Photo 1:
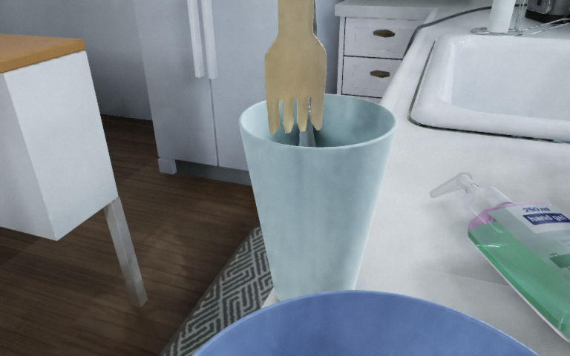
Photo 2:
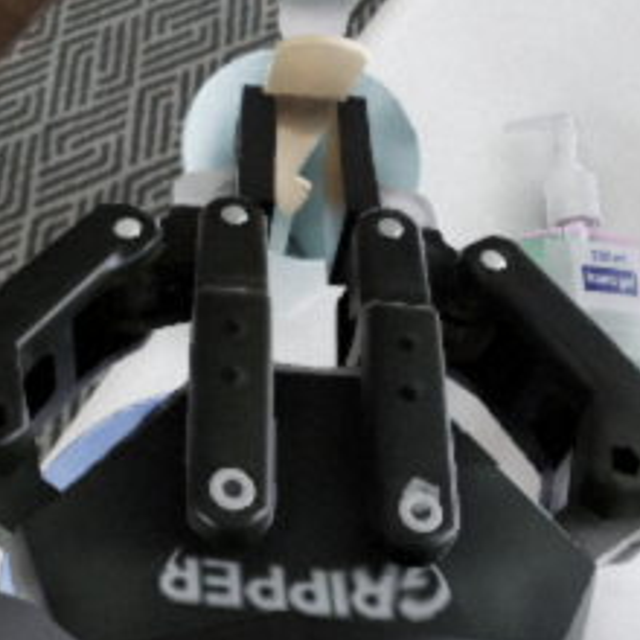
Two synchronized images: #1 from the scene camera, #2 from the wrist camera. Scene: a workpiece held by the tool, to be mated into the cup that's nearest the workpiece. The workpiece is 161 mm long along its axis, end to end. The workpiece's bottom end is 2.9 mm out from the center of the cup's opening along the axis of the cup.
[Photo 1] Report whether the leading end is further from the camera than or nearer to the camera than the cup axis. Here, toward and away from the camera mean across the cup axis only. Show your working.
Photo 1: leading end at (295, 131), cup at (317, 116)
Photo 2: leading end at (254, 208), cup at (305, 148)
Let g be the gap along the axis, d the offset away from photo 1's camera, and s the offset to the right in photo 1
s ≈ -11.7 mm
In photo 1 it looks -7.7 mm out along the axis: 0.94 g + 0.34 d + 0.01 s = -7.7
In photo 2 it looks -25.4 mm out along the axis: 0.5 g + 0.86 d + 0.08 s = -25.4
Solving: g = 2.8 mm, d = -30.1 mm
Answer: Nearer

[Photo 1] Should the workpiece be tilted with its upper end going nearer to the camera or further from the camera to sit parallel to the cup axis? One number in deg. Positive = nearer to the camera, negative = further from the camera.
-14

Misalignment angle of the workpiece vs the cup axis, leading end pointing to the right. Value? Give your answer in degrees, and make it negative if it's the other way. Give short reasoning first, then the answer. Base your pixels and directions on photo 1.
Leading end at (295, 131)
50 mm back along its center line: (295, 37)
If it were straight, that would be at (294, 29)
The difference has a component of 1.8 px to the right
At about 2.26 px/mm, that's 1.8 / 2.26 = 0.8 mm
Its upper end leans asin(0.8 / 50) = 1° that way, so its leading end points to the left
Answer: -1
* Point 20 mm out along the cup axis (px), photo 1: (317, 82)
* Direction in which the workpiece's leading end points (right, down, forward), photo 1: [0.01, 0.74, 0.67]
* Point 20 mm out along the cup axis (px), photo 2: (315, 121)
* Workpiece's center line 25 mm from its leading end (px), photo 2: (260, 194)
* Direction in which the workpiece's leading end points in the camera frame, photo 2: [-0.07, 0.17, 0.98]
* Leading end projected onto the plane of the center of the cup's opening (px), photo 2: (252, 212)
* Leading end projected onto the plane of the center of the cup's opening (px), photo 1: (295, 136)

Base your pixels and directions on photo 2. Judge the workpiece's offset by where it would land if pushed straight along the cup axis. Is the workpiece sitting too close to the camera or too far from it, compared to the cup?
Too close
